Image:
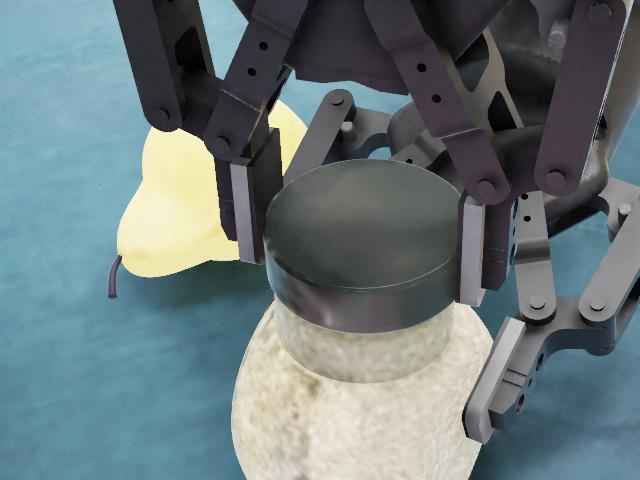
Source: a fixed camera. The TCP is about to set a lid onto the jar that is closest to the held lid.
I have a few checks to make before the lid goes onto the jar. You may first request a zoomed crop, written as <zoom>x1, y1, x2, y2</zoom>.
<zoom>220, 120, 550, 450</zoom>
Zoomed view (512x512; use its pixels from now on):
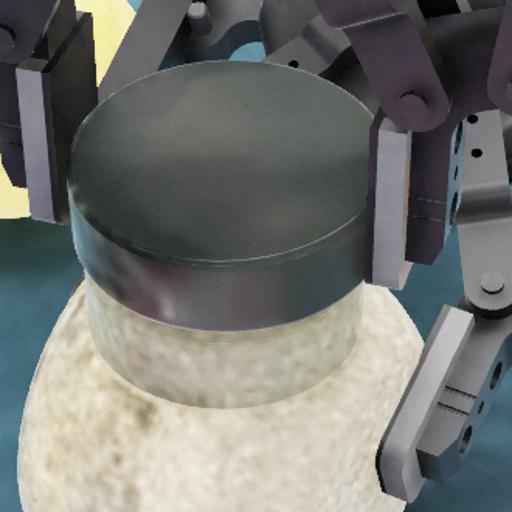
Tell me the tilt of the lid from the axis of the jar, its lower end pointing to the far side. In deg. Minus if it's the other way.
1
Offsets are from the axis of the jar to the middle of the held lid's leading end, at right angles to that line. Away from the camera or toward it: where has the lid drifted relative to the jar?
Away from it
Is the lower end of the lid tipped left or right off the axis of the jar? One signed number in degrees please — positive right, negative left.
1
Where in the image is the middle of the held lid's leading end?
(229, 224)
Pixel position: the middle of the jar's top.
(224, 248)
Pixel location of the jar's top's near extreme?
(225, 347)
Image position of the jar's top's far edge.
(223, 159)
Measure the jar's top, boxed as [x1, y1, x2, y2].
[83, 160, 366, 346]
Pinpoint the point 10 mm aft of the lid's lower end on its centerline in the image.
(228, 185)
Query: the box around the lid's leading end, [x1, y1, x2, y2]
[73, 126, 386, 335]
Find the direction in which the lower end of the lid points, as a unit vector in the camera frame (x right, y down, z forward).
[0.05, 0.76, 0.65]
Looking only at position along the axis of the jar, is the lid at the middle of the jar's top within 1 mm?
No
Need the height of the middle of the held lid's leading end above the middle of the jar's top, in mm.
4.9
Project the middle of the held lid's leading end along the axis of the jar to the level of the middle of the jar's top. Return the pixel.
(229, 244)
